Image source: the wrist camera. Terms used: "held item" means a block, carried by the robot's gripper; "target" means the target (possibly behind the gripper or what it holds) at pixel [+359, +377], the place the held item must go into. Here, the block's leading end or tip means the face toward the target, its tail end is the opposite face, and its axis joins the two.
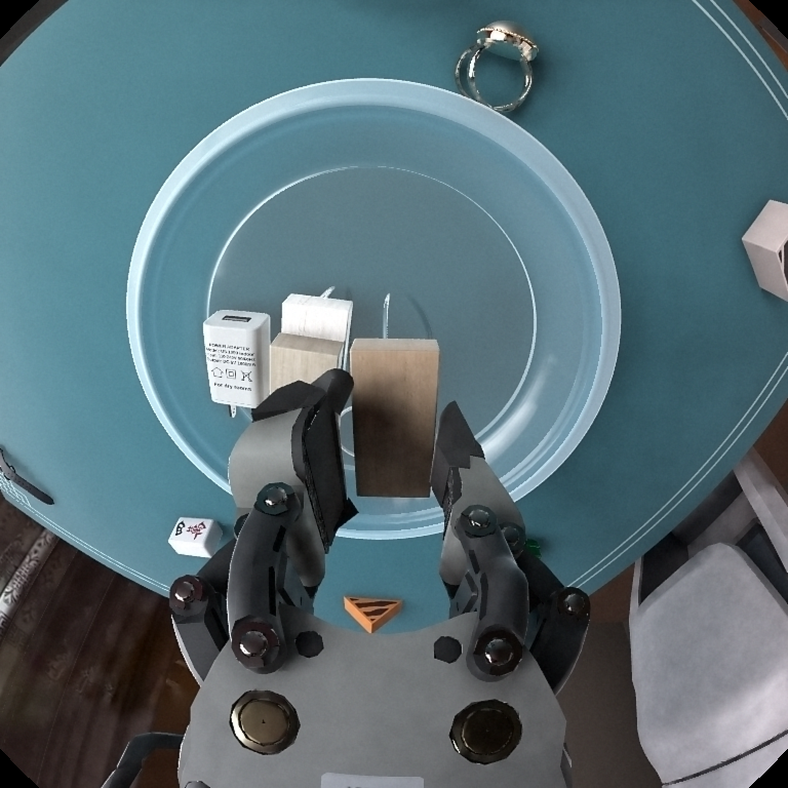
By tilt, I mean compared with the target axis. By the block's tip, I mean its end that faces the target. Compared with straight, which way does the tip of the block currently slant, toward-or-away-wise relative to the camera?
Away from the camera
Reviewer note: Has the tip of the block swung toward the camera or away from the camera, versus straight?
The tip has swung 7.9° away from the camera.
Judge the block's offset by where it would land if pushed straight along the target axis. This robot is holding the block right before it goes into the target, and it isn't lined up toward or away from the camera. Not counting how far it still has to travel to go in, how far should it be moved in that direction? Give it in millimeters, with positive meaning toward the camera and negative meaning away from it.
+5 mm
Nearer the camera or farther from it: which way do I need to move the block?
Nearer the camera.
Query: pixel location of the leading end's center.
(394, 413)
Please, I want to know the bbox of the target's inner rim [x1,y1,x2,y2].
[140, 104, 601, 532]
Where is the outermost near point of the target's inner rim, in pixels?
(389, 103)
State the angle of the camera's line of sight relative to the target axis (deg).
30.3
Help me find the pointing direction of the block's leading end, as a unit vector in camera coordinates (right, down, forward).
[0.02, -0.41, 0.91]
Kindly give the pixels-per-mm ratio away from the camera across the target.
2.1
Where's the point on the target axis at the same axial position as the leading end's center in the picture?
(355, 398)
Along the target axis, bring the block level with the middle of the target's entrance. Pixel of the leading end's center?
(395, 391)
